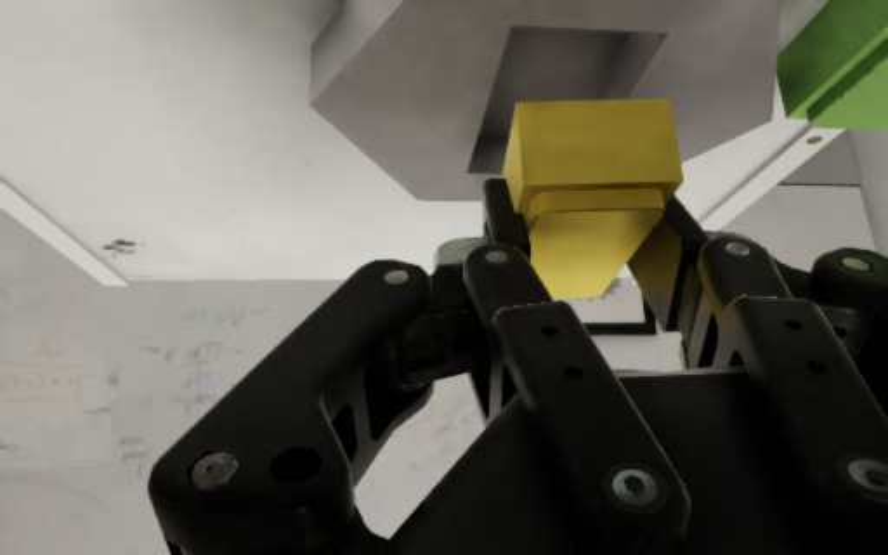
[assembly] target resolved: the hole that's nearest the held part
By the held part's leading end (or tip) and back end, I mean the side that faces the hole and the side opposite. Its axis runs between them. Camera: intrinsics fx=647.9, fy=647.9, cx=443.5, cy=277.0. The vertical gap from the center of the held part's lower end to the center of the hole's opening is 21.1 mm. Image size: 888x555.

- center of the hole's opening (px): (550, 115)
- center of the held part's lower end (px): (564, 174)
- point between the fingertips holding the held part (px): (566, 210)
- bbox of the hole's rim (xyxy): [466, 25, 668, 175]
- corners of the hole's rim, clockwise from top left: (510, 25), (668, 32), (577, 175), (466, 173)
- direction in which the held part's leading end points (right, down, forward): [-0.03, -0.94, 0.33]
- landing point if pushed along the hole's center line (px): (557, 102)
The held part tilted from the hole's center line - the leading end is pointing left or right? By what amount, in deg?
0 deg
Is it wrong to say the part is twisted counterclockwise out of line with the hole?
No
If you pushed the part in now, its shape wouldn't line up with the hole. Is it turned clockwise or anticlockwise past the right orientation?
It's turned anticlockwise past it.
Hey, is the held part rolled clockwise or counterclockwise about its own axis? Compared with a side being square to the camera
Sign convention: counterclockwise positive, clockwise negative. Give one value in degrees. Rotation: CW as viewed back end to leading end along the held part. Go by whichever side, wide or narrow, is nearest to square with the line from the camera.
-13
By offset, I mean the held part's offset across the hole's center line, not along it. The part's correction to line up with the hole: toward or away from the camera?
Away
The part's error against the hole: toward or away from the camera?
Toward
